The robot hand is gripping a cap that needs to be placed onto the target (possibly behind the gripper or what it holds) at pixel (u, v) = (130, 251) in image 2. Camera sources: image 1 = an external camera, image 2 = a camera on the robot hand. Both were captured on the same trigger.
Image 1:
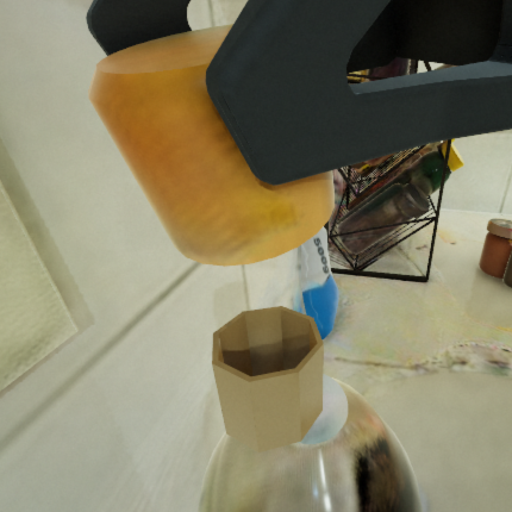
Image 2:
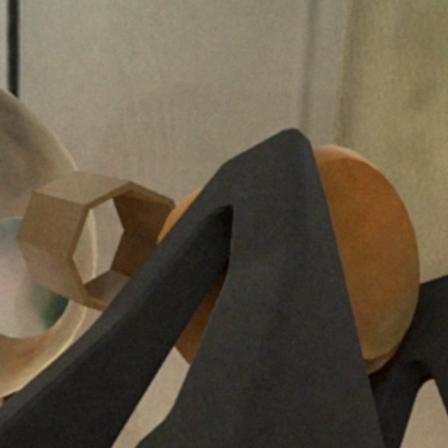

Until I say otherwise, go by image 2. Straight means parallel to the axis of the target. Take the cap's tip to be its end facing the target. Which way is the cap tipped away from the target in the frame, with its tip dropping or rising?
dropping

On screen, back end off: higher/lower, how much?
Higher, 17.1°
